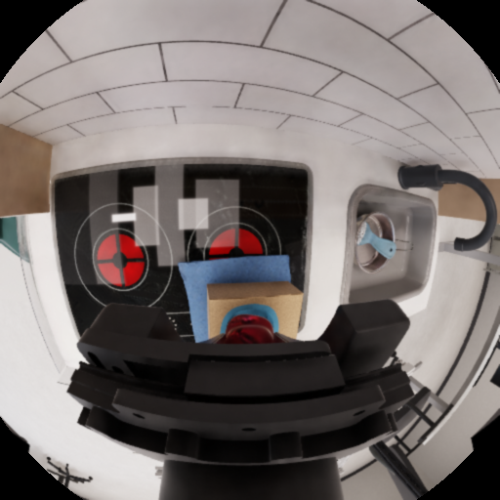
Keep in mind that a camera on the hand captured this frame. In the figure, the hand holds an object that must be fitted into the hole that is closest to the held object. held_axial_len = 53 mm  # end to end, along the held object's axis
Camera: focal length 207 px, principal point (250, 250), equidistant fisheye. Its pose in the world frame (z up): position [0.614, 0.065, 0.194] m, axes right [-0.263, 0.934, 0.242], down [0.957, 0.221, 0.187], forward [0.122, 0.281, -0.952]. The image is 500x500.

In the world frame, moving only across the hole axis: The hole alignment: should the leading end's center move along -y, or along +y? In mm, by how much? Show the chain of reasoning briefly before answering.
Move right ≈ 1.2 mm, along [-0.58, 0.81, 0.00]
Move to the far side ≈ 3.7 mm, along [0.81, 0.58, 0.00]
y: 1.2 × 0.81 + 3.7 × 0.58 = 3.1 mm
=> +y, 3.1 mm
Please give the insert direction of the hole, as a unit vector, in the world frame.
[0.00, 0.00, -1.00]
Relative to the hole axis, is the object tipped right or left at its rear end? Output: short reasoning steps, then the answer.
Leading end at (248, 331)
10 mm back along its center line: (248, 339)
If it were straight, that would be at (251, 337)
The difference has a component of 3.1 px left
At about 1.25 px/mm, that's 3.1 / 1.25 = 2.5 mm
Its rear end leans asin(2.5 / 10) = 14° that way, so its leading end points right
=> left
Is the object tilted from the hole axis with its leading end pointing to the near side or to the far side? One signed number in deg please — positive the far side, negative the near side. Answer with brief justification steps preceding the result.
Leading end at (248, 331)
10 mm back along its center line: (248, 339)
If it were straight, that would be at (251, 337)
The difference has a component of 0.1 px to the far side
At about 0.97 px/mm, that's 0.1 / 0.97 = 0.1 mm
Its rear end leans asin(0.1 / 10) = 1° that way, so its leading end points to the near side
=> -1
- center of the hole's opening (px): (250, 330)
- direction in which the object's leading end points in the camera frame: [-0.01, -0.29, 0.96]
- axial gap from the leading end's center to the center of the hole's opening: 5.6 mm
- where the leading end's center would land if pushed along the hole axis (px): (247, 327)
